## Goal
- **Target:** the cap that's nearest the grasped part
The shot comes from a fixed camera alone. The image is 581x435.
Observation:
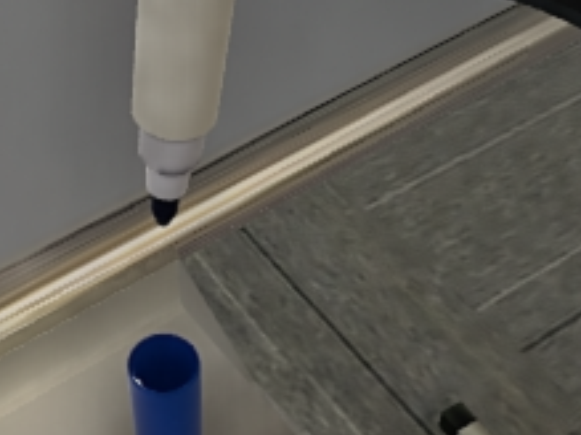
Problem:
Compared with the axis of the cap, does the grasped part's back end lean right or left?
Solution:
Right
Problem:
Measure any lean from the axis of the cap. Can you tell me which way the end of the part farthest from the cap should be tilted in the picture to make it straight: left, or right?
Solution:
Left
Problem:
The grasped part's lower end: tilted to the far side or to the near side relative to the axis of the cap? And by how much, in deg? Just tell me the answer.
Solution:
2 degrees to the near side
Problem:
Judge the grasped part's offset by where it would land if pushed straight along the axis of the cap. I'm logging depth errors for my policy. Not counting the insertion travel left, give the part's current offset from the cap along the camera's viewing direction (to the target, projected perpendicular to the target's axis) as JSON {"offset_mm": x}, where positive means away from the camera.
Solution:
{"offset_mm": 10.0}
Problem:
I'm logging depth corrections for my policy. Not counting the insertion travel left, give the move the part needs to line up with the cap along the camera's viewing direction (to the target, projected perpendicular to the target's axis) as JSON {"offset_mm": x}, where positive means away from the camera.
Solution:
{"offset_mm": -10.0}
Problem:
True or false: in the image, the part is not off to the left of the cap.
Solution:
True
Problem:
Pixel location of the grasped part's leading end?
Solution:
(162, 223)
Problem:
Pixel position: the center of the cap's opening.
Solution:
(163, 363)
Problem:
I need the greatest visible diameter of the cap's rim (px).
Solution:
62
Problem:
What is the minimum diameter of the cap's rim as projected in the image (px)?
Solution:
54
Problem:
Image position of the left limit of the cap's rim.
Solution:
(132, 364)
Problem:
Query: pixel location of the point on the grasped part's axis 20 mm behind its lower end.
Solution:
(174, 114)
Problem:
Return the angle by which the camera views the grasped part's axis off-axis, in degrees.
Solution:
43
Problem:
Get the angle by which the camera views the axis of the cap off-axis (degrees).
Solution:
33
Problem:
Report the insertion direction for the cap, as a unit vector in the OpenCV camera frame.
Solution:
[0.08, 0.75, 0.65]
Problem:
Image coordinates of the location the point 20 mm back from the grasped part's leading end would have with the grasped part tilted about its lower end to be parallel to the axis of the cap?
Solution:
(158, 119)
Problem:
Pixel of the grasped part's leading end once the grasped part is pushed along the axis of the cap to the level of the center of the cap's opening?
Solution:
(166, 305)
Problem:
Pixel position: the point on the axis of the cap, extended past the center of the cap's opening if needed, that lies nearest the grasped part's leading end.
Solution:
(159, 282)
